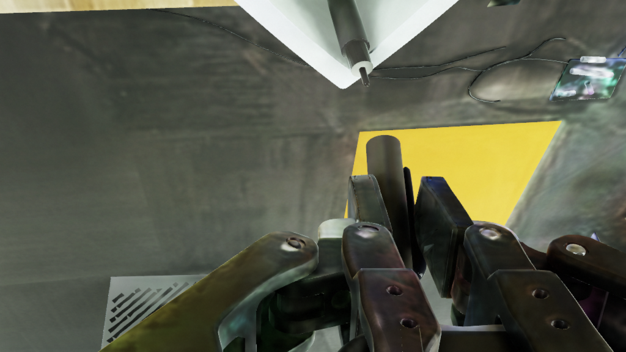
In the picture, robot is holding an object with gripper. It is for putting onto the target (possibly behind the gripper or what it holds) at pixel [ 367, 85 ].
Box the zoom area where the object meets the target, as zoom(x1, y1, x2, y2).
zoom(300, 10, 510, 220)
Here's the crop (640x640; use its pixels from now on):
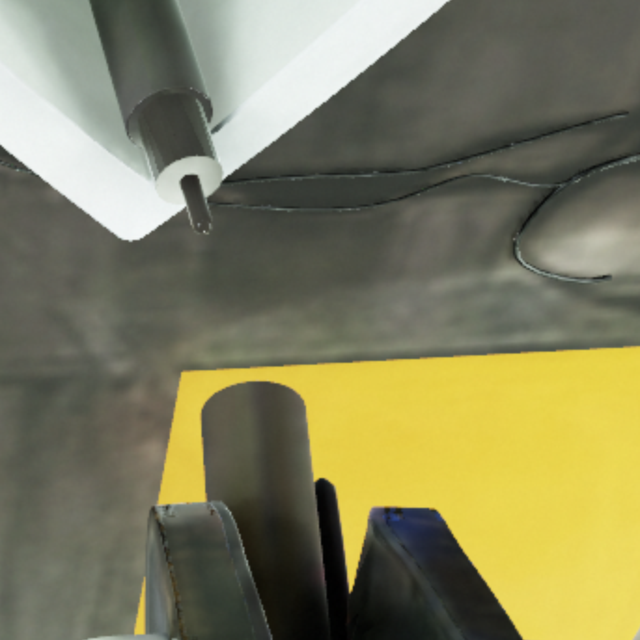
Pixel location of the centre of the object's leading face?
(252, 410)
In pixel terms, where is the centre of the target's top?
(204, 229)
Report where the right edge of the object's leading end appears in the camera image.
(305, 401)
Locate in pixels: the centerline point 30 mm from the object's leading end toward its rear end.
(273, 635)
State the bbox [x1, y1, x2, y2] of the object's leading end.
[200, 379, 305, 440]
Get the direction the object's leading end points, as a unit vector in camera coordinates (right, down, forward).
[0.00, -0.84, 0.54]
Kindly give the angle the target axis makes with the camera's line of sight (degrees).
40.5 deg
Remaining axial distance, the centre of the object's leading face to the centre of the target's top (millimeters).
29.4 mm
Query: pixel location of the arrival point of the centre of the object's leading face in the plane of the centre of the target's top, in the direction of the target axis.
(201, 254)
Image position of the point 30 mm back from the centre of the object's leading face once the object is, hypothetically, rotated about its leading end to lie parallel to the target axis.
(316, 607)
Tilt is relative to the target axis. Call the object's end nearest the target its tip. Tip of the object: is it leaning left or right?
Right.
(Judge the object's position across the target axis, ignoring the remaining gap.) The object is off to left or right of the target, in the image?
Left
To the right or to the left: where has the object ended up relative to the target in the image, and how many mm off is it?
To the left, 1.3 mm
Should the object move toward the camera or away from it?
toward
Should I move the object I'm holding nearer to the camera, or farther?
I should move it nearer.
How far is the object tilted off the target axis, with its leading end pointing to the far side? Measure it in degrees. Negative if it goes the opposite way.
-6.8
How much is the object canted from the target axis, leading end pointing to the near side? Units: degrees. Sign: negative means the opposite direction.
6.8
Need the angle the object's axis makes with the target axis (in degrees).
12.3 deg
